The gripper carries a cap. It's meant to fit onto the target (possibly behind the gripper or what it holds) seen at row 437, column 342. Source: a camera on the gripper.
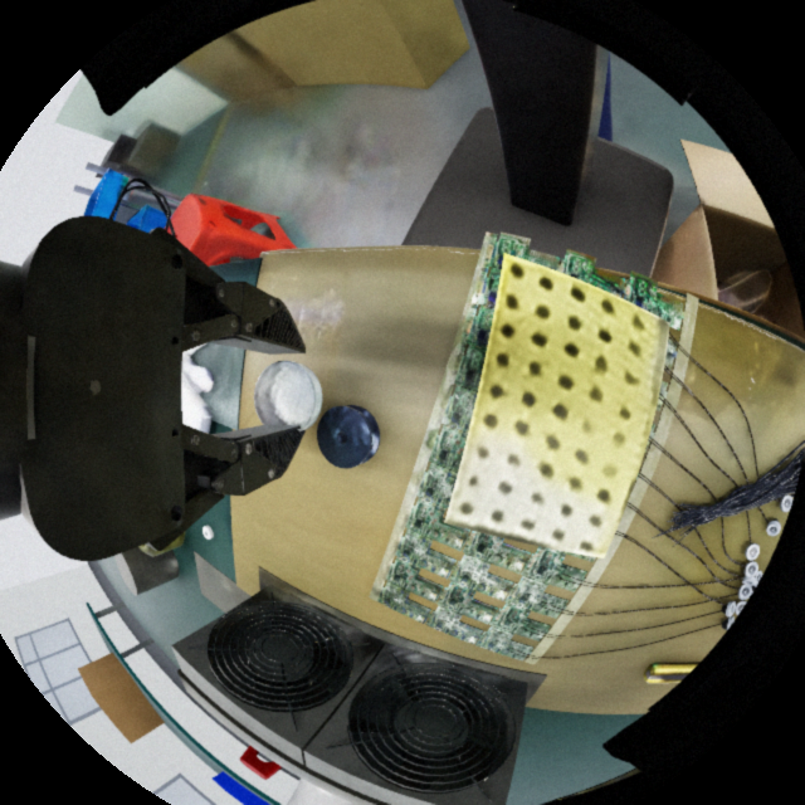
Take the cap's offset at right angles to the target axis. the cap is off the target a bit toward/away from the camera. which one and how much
away, 24.4 mm

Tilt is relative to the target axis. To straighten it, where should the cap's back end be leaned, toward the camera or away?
It should be leaned away from the camera.

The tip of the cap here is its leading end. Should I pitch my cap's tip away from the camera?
No.

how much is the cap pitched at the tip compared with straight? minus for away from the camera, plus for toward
-10°

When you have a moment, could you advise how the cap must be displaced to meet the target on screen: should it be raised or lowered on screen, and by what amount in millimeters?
Lowered, 29.8 mm
